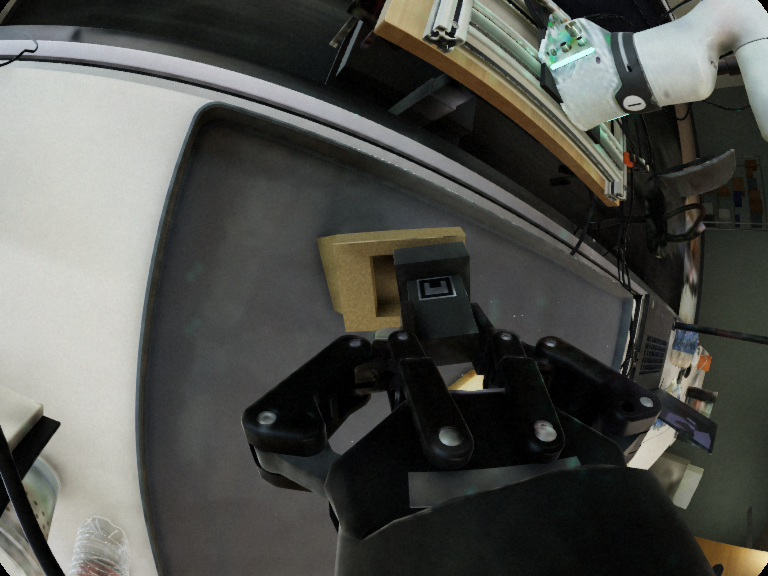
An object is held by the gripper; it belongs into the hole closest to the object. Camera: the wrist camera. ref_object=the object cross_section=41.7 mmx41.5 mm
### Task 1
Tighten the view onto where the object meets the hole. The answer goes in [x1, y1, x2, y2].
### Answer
[320, 170, 550, 400]
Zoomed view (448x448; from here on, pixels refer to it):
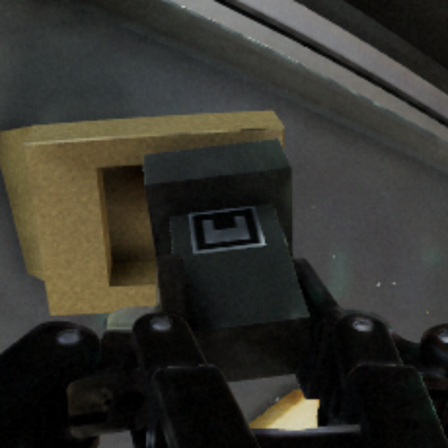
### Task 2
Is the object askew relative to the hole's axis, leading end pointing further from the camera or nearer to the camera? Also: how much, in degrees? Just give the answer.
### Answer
8.4° nearer
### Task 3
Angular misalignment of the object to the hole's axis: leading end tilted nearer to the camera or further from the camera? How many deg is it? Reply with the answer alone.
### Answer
8.4° nearer
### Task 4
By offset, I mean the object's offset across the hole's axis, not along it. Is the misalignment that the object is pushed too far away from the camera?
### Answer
No
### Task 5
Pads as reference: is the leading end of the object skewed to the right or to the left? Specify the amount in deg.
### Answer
0.1° left
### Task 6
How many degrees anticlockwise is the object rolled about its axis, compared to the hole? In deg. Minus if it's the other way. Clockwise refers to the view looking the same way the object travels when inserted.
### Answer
4.1
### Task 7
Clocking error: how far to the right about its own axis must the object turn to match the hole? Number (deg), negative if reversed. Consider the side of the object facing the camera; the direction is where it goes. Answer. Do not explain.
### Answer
4.1
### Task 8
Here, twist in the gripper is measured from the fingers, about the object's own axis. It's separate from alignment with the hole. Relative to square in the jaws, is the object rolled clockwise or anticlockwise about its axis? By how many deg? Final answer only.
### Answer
10.4° anticlockwise
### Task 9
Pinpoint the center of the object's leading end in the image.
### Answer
(217, 203)
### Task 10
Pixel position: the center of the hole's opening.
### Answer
(169, 226)
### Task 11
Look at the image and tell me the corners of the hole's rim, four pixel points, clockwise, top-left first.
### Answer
(96, 167), (234, 159), (235, 280), (109, 287)
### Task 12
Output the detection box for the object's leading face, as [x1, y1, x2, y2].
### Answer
[143, 137, 282, 263]
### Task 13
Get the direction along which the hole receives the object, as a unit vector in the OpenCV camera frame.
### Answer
[0.04, -0.43, 0.90]
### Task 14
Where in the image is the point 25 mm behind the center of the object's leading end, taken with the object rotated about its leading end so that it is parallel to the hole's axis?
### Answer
(225, 238)
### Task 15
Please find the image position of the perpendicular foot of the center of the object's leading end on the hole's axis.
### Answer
(169, 235)
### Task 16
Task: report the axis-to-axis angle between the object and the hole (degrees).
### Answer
8.4
